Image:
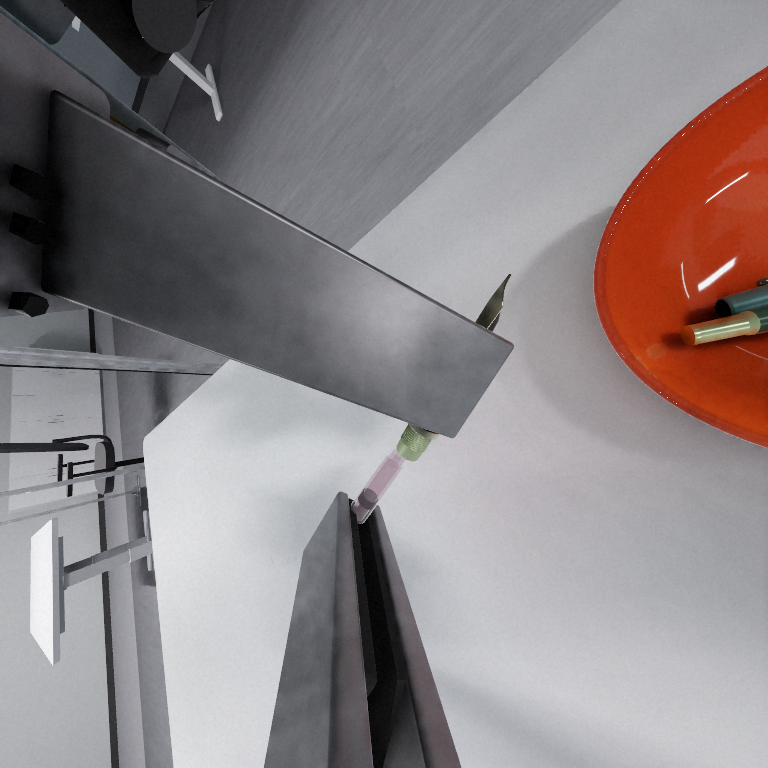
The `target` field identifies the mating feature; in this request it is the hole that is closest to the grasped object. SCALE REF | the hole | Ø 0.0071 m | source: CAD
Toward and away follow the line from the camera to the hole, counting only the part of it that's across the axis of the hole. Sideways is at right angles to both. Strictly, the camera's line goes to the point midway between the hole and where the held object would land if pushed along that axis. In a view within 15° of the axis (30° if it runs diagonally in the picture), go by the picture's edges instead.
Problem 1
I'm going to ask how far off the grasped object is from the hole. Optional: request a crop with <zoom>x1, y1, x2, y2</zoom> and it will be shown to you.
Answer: <zoom>350, 420, 470, 540</zoom>
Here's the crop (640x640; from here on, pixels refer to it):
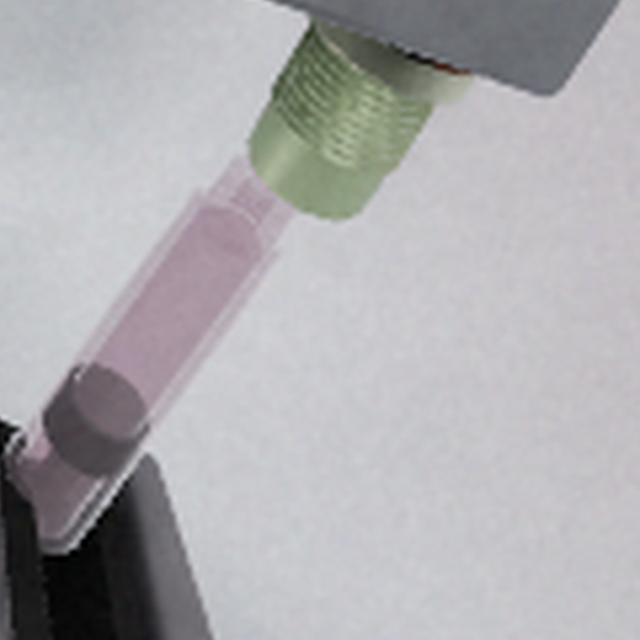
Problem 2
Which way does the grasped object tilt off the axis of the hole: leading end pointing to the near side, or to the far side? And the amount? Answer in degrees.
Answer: 4° to the far side
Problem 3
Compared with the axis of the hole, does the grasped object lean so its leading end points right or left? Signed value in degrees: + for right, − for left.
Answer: 4
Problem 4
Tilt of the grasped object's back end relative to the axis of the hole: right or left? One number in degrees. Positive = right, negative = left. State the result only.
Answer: -4
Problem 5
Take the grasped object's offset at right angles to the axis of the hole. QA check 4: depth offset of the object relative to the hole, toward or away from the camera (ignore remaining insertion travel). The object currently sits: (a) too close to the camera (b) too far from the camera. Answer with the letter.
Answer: b
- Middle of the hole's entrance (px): (303, 176)
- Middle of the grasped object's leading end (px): (264, 185)
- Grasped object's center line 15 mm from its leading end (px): (144, 352)
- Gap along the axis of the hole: 2.8 mm
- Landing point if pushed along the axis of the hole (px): (285, 151)
